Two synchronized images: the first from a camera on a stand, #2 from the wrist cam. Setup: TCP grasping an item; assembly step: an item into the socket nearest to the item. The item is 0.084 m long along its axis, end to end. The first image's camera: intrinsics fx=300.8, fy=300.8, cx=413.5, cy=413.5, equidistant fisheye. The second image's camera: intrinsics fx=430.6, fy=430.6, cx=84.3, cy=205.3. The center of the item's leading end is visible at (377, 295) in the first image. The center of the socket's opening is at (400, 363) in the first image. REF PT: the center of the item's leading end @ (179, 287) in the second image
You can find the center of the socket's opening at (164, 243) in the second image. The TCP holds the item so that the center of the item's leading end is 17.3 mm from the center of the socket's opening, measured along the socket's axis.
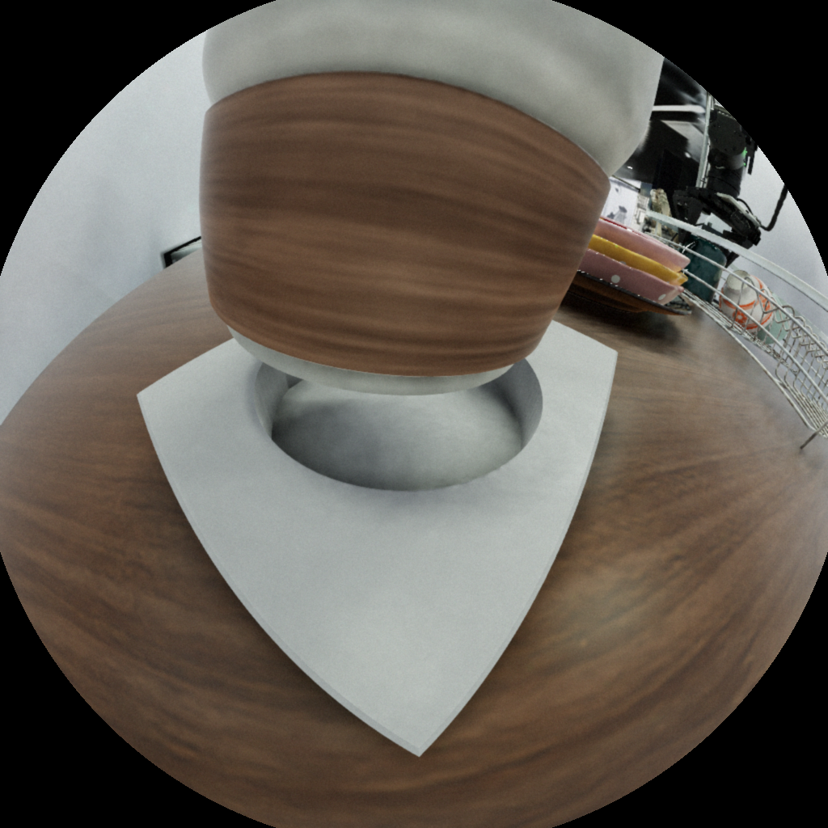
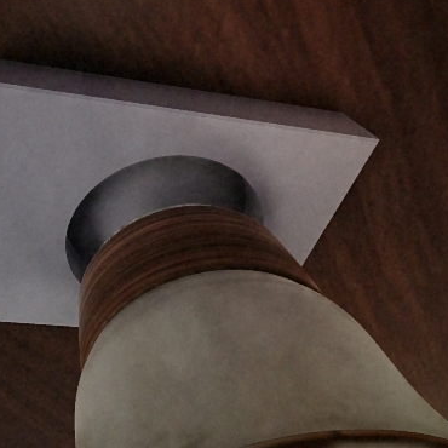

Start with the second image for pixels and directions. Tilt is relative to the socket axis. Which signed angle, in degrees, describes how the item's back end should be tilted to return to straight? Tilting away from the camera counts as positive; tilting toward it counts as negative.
+8°
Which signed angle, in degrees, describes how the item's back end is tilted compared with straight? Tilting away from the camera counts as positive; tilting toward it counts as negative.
-8°
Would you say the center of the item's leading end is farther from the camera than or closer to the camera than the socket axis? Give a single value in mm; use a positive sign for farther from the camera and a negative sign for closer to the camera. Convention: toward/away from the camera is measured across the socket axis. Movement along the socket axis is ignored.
5.7
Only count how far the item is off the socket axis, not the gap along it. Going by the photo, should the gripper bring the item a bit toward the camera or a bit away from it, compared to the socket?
A bit toward the camera, 5.7 mm.
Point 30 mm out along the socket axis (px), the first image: (407, 241)
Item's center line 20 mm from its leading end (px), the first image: (394, 207)
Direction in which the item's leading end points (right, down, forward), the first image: [-0.21, 0.67, 0.71]
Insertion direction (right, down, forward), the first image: [-0.07, 0.72, 0.69]
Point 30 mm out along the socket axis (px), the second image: (184, 305)
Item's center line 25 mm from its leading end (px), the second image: (199, 341)
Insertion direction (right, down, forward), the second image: [-0.06, -0.57, 0.82]
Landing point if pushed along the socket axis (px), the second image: (168, 253)
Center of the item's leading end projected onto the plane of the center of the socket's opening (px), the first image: (377, 360)
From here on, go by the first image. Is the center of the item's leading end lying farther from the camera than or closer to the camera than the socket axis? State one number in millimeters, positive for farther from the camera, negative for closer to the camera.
0.8
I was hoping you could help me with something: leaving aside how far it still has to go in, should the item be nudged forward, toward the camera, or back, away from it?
forward
